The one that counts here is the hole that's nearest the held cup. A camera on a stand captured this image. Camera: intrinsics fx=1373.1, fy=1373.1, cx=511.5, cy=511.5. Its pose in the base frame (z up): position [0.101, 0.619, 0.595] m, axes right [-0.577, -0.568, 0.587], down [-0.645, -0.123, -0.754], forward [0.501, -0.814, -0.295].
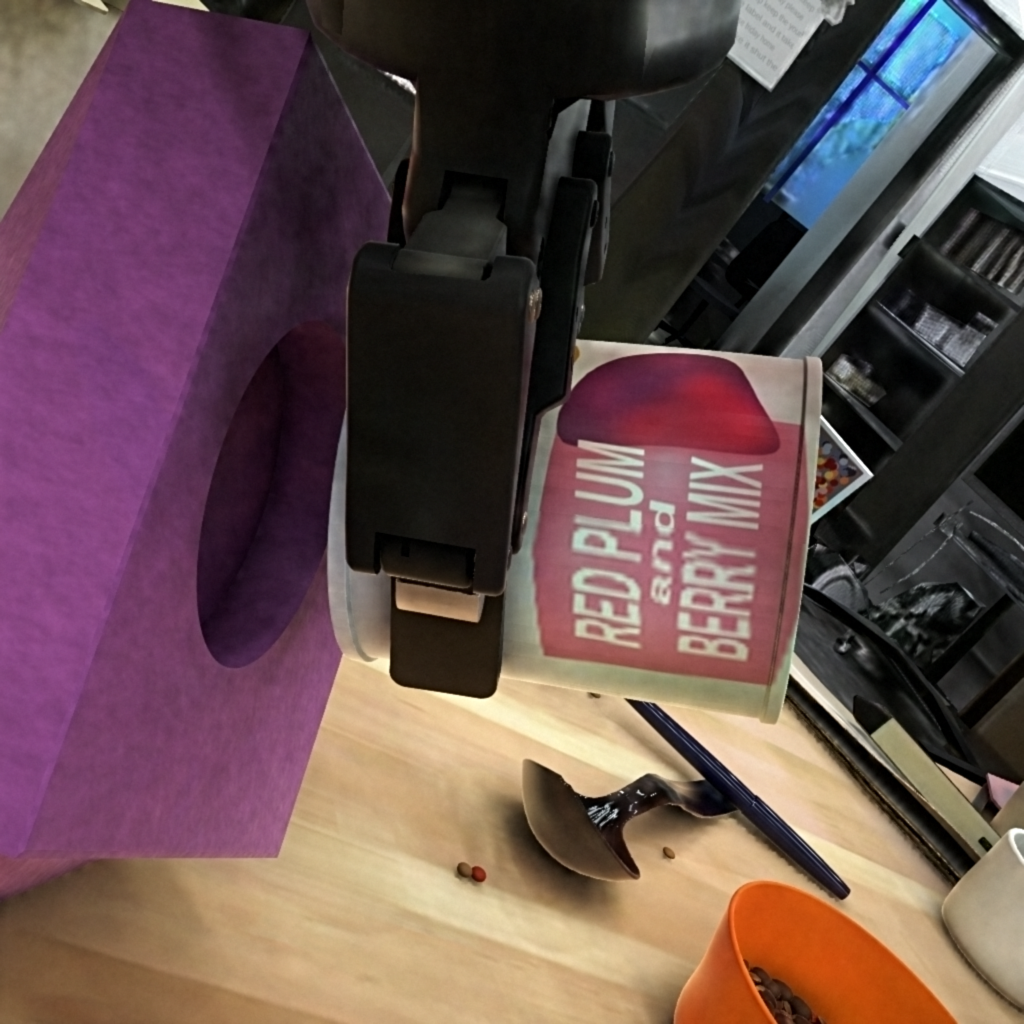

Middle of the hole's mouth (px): (282, 495)
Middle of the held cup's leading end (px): (376, 488)
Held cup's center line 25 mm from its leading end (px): (487, 502)
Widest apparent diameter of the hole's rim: 359 px
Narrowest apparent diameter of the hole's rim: 129 px
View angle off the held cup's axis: 76 degrees
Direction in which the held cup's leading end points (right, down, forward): [-0.98, -0.12, 0.15]
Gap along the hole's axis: 0.0169 m
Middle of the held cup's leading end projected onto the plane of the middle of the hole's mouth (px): (306, 470)
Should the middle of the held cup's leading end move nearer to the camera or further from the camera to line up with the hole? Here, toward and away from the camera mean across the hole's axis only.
Nearer
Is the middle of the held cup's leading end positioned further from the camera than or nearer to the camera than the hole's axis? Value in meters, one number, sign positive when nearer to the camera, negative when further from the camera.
-0.0102
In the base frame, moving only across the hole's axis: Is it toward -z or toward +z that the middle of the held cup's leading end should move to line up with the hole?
-z
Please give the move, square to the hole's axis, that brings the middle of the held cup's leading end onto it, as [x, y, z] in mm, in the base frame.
[-6.7, 9.6, -3.4]
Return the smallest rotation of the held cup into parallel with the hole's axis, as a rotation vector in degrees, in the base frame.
[1, -7, -4]
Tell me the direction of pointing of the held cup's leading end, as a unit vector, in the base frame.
[0.72, 0.45, -0.53]
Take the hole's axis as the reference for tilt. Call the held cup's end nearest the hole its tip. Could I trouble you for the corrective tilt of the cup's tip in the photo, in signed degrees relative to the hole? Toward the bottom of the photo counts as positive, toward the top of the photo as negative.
-8°
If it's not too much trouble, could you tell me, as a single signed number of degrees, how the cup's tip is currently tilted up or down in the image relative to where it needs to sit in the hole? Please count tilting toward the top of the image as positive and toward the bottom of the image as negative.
-8°
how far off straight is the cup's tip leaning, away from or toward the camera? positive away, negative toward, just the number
-3°
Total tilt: 8 degrees
